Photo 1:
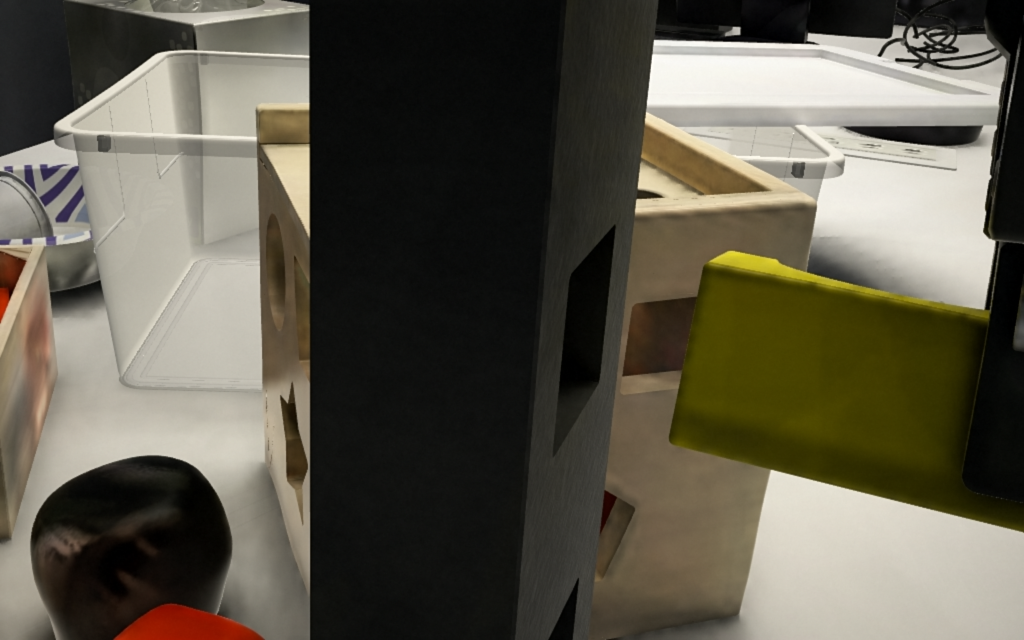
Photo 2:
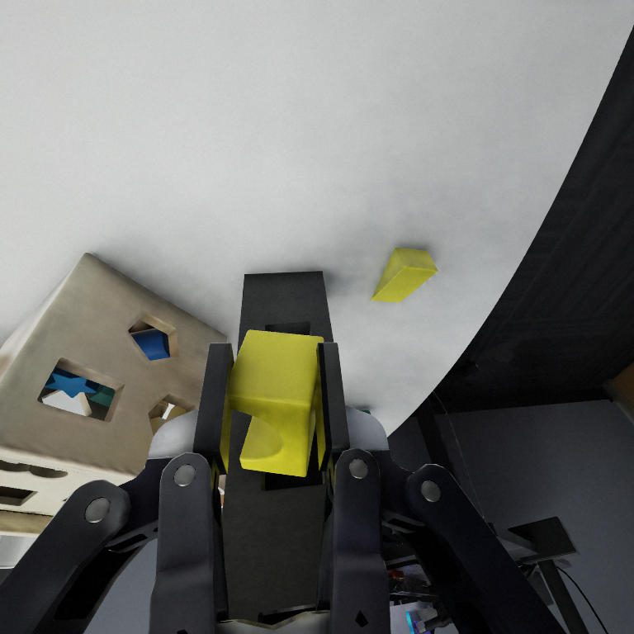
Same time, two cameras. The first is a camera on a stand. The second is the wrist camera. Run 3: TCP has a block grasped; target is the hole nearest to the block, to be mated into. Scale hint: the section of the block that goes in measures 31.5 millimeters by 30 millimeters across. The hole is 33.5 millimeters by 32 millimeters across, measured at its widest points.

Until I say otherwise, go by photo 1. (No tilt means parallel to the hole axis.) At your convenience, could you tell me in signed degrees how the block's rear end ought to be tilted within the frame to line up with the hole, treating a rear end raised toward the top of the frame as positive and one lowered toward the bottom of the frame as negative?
+2°

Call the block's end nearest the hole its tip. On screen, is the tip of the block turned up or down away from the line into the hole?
up

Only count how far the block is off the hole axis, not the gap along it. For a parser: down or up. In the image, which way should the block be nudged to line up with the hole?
down

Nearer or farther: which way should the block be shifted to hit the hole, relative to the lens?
Nearer
